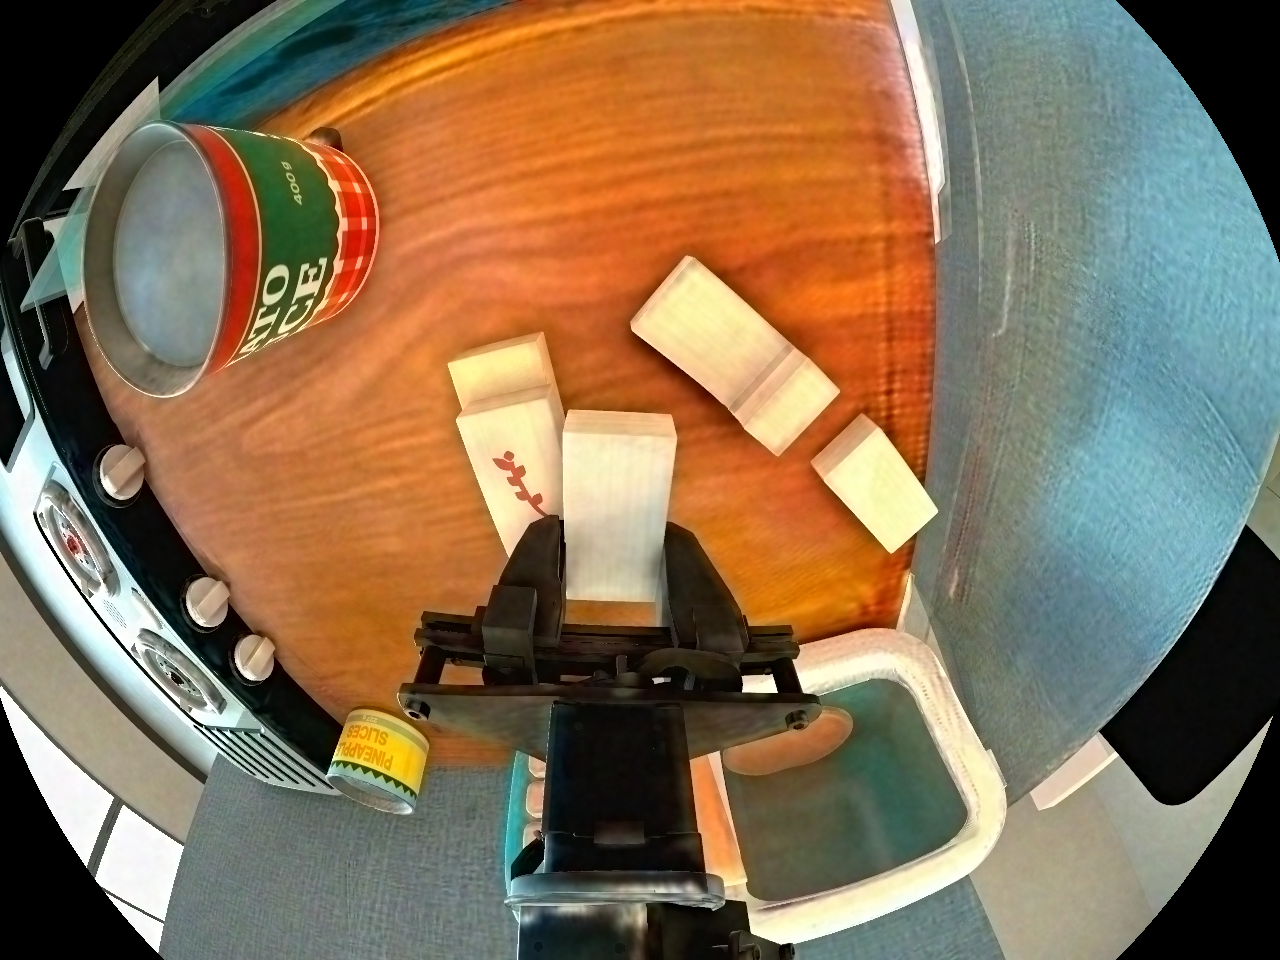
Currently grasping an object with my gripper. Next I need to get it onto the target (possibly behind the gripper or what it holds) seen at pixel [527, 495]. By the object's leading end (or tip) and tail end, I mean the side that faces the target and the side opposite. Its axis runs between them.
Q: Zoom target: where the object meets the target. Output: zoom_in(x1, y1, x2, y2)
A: zoom_in(350, 260, 800, 710)
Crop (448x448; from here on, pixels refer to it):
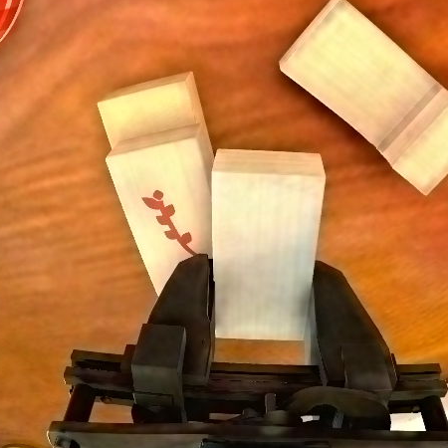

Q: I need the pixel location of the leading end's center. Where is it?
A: (263, 239)

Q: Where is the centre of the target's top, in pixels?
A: (177, 234)

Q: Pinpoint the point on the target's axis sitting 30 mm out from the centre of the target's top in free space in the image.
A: (161, 293)

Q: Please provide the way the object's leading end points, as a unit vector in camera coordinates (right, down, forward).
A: [-0.04, -0.53, 0.85]

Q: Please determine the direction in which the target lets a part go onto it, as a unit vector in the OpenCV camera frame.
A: [-0.06, -0.50, 0.86]

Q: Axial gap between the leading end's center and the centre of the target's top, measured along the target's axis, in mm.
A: 2 mm

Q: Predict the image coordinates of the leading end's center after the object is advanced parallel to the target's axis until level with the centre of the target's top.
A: (263, 235)

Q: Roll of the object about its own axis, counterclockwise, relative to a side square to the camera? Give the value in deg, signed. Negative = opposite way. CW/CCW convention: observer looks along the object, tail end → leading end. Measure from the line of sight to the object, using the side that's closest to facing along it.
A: -2

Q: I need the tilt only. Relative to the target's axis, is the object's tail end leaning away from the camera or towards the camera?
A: Away

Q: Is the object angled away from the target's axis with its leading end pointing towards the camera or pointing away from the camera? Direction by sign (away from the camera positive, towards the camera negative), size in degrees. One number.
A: -2

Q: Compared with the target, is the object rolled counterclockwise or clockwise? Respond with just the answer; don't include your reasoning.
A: Clockwise

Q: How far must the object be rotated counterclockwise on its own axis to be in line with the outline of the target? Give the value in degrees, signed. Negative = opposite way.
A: 14
